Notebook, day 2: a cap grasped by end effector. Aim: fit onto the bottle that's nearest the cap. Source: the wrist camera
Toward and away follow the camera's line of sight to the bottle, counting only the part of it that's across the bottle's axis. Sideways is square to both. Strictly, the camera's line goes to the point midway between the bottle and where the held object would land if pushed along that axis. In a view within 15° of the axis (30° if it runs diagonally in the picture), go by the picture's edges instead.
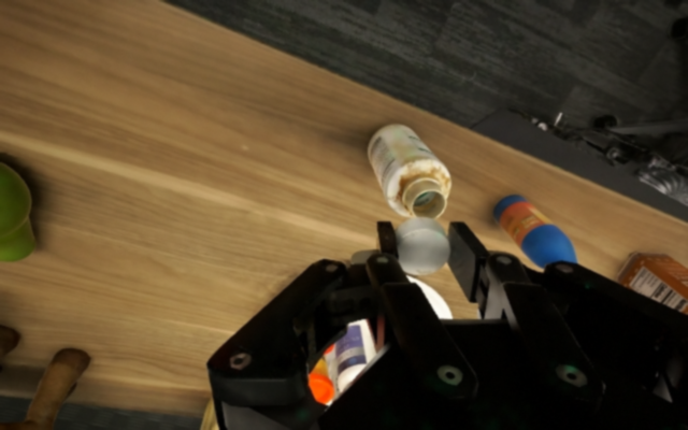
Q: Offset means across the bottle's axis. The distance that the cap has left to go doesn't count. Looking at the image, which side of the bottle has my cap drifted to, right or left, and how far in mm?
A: Left, 13.5 mm
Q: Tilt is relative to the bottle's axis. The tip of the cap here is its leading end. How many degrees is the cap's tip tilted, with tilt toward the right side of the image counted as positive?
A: 4°
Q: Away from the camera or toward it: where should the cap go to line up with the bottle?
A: Away from it
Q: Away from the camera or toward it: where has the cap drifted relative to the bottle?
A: Toward it
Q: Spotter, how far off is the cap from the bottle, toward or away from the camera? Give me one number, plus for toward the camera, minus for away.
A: +8.3 mm
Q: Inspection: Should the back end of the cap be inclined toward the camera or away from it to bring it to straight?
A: The back end should be inclined 5° away from the camera.
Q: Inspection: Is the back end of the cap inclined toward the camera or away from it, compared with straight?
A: The back end is inclined 5° toward the camera.
